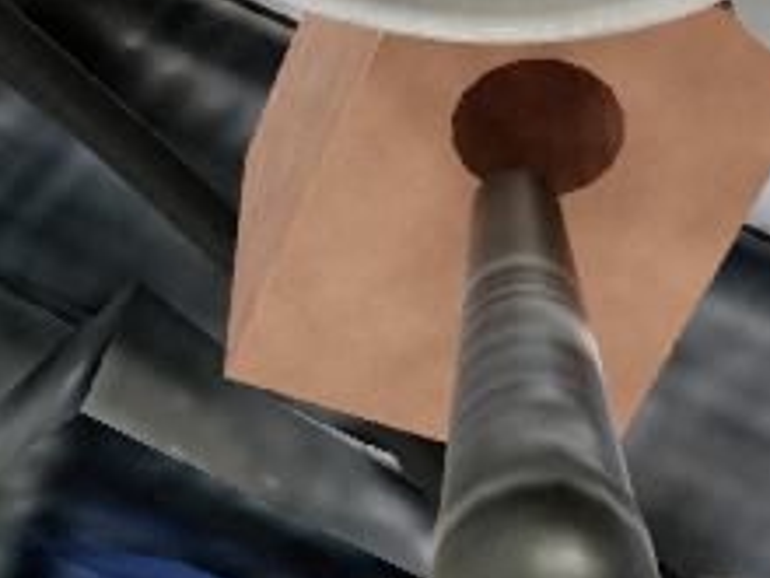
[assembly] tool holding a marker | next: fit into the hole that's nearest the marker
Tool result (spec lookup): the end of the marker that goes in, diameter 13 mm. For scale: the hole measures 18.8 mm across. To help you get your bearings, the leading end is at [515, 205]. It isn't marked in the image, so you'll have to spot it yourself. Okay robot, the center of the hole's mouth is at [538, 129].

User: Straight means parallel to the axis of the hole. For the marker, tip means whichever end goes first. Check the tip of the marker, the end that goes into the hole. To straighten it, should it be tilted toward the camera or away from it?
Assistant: Toward the camera

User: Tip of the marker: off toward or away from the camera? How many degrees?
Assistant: Away, 17°

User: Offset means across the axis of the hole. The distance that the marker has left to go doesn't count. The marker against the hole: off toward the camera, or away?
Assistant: away

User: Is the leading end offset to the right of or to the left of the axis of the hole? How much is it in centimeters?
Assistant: 0.30 cm left
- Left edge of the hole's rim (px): [450, 133]
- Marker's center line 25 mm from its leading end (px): [521, 301]
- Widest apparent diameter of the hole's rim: 175 px
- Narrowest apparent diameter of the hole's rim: 139 px
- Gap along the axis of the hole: 0.39 cm
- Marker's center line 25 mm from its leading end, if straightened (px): [523, 363]
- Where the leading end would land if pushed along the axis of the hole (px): [513, 183]
